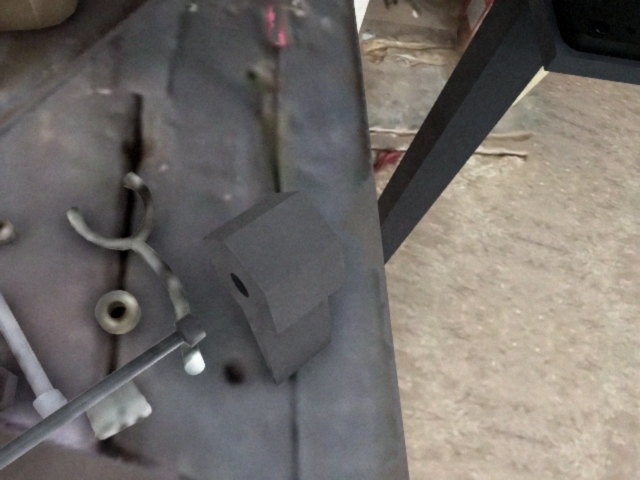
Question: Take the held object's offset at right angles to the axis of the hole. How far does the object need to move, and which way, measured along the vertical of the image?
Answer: 2 mm toward the top
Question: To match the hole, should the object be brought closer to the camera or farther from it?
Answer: Farther
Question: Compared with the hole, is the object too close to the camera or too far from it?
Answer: Too close
